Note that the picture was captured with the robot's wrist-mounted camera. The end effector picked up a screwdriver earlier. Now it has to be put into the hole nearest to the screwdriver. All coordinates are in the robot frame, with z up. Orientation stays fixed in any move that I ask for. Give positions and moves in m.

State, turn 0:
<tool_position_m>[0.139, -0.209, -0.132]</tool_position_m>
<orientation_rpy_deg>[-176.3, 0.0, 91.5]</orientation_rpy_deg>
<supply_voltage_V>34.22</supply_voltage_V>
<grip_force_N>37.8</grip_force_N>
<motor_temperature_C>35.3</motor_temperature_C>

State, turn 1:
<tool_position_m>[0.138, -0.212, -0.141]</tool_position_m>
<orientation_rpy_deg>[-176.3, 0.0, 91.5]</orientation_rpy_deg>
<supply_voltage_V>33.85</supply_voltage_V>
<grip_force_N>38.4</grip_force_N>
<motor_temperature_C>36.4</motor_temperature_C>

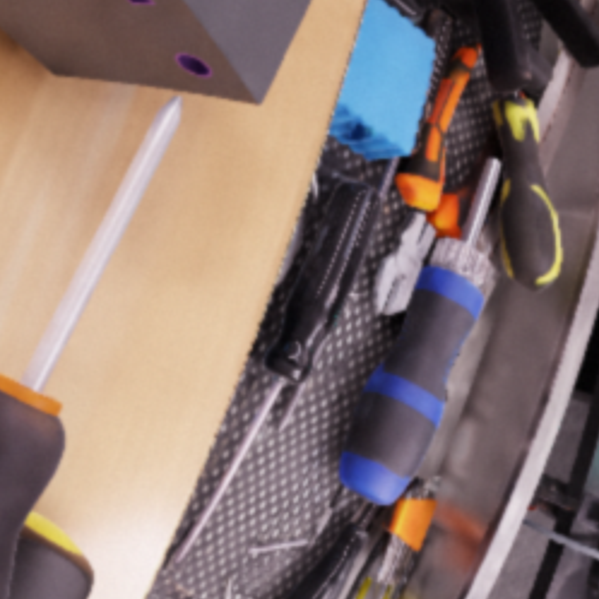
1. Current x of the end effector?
0.138 m
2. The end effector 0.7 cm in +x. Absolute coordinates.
[0.145, -0.212, -0.141]
